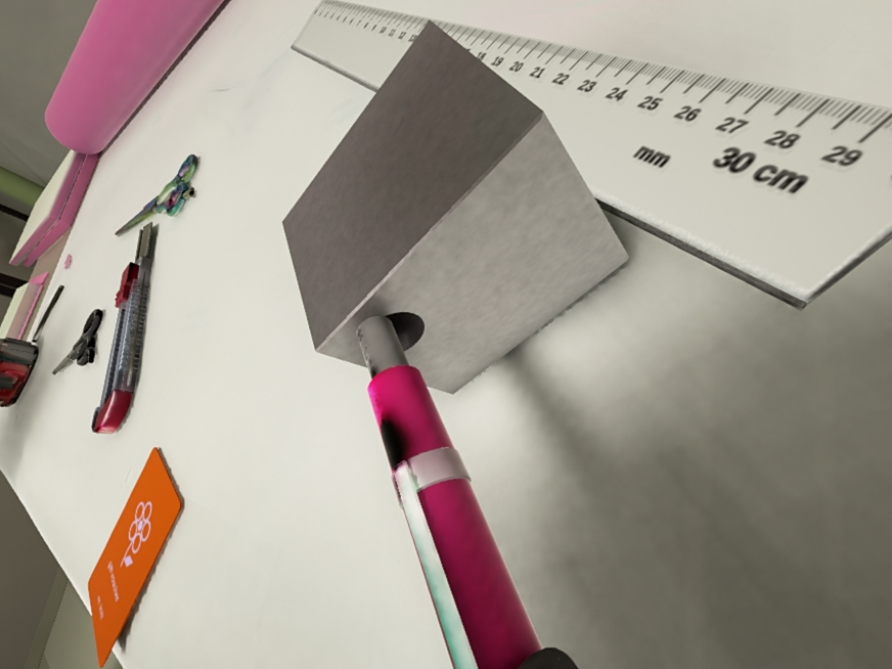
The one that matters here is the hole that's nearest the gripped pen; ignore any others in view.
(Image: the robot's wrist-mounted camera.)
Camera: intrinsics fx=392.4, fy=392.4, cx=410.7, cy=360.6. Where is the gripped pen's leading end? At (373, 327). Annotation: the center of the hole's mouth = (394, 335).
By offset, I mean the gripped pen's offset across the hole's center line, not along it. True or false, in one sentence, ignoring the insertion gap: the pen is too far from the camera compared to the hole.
False, it is not too far from the camera.

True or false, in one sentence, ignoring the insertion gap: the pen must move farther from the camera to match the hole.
True, it must move farther from the camera.

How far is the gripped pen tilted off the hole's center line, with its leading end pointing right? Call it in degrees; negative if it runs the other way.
0.3
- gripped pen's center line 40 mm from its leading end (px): (455, 545)
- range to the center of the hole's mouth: 7.8 cm
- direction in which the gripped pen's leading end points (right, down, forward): [-0.32, -0.75, 0.58]
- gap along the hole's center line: 0 mm
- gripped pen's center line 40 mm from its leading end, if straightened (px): (457, 545)
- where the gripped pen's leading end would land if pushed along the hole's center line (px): (373, 326)
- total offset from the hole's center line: 6 mm
